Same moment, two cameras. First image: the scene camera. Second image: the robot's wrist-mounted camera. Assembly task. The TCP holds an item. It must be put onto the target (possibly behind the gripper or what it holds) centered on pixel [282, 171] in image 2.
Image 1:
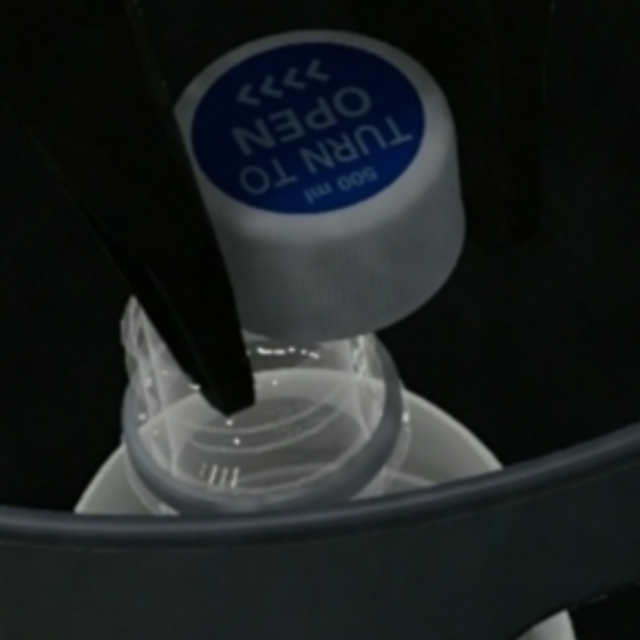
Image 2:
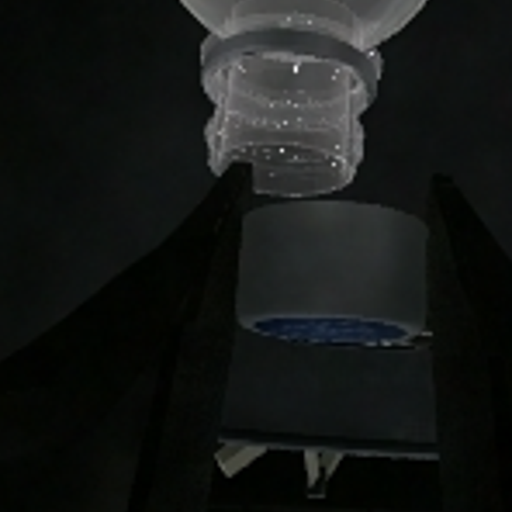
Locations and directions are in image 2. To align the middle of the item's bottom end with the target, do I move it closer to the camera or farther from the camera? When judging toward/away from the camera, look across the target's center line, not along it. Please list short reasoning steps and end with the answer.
Image 2: leading end at (334, 227), target at (282, 171)
Image 1: leading end at (319, 232), target at (241, 305)
Let g be the gap along the axis, d the offset away from image 2's camera, and s the offset to the right in image 2
s ≈ 9.3 mm
In image 2 it looks 8.5 mm out along the axis: 0.93 g + 0.38 d - 0.01 s = 8.5
In image 1 it looks 6.2 mm out along the axis: 0.7 g - 0.67 d + 0.24 s = 6.2
Solving: g = 8.2 mm, d = 2.6 mm
=> Closer

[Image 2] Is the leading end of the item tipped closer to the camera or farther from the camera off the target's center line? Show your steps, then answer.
If it were straight, the item would be seen about 71° from end-on
It's seen about 75° from end-on
Its back end leans 75 - 71 = 4° farther from the camera, so its leading end points closer to the camera
=> Closer
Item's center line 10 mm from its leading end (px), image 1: (312, 169)
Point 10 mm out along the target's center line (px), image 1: (229, 241)
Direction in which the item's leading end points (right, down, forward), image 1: [0.08, 0.62, 0.78]
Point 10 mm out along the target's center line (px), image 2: (277, 228)
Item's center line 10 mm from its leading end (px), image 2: (331, 288)
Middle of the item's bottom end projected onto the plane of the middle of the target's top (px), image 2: (336, 180)
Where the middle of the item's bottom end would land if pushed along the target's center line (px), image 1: (328, 285)
